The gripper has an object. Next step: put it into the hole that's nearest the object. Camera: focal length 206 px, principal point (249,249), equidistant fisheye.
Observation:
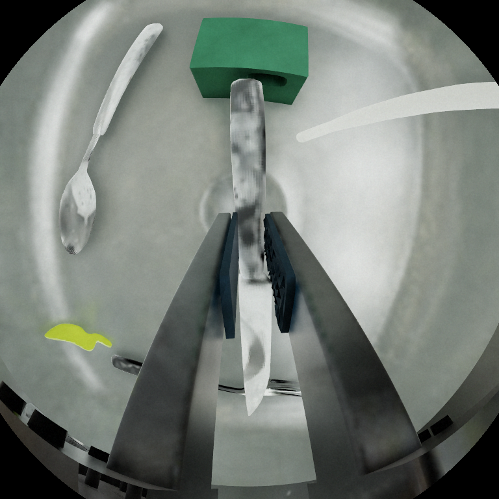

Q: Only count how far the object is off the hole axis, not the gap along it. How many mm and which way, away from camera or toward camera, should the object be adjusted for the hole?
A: 2.2 mm away from the camera.

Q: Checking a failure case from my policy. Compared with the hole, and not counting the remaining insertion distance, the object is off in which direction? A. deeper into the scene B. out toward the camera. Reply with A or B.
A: B

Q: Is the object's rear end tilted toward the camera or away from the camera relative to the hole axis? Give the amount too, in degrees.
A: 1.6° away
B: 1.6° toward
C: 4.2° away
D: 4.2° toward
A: D

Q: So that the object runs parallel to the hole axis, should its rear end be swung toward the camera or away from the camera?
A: away

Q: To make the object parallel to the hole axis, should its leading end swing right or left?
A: right

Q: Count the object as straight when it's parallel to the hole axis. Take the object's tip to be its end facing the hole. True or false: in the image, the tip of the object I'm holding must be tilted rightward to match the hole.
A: True
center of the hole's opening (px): (266,79)
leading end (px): (246,80)
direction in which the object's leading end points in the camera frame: [-0.02, -0.98, -0.19]
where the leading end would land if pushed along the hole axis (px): (247,76)
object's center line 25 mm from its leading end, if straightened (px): (241,122)
